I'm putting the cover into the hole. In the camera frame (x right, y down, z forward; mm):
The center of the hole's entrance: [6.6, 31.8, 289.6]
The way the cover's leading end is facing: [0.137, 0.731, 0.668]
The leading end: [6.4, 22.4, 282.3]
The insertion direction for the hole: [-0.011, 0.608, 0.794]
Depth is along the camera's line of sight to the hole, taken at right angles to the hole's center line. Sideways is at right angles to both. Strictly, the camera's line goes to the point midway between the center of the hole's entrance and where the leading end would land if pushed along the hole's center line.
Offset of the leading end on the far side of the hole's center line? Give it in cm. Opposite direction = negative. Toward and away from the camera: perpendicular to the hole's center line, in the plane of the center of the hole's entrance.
0.30

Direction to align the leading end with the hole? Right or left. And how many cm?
right, 0.05 cm

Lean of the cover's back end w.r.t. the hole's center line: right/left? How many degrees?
left, 9.0 deg

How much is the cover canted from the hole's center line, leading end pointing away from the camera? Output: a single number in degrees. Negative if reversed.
-9.6
